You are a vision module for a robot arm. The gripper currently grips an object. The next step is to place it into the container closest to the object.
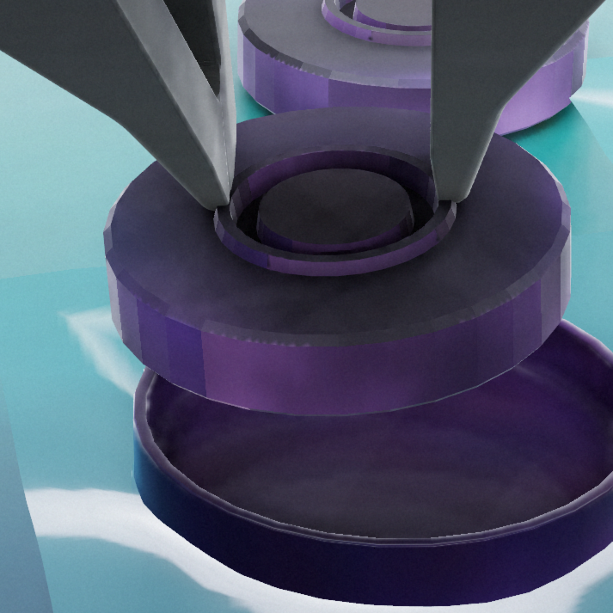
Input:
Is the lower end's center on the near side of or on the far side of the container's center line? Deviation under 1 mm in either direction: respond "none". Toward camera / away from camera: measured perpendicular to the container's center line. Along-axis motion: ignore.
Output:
far side
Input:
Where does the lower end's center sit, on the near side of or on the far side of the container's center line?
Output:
far side
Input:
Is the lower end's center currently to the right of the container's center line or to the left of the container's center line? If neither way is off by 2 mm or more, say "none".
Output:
left
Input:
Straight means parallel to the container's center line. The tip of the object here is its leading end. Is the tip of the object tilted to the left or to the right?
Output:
The tip is tilted to the right.
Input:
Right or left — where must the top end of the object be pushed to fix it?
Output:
It must be pushed to the right.
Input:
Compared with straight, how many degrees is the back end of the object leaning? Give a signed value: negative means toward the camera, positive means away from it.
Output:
-3.0°
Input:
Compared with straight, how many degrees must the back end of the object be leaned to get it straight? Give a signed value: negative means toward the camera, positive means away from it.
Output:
+3.0°
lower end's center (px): [339, 299]
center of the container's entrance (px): [388, 401]
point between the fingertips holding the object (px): [336, 163]
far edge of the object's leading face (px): [343, 187]
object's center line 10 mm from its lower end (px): [335, 227]
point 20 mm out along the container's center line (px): [393, 255]
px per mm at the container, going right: 8.3
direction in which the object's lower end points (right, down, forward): [0.10, 0.84, 0.53]
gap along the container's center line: 11.7 mm
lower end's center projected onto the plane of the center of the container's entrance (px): [337, 383]
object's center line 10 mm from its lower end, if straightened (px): [340, 225]
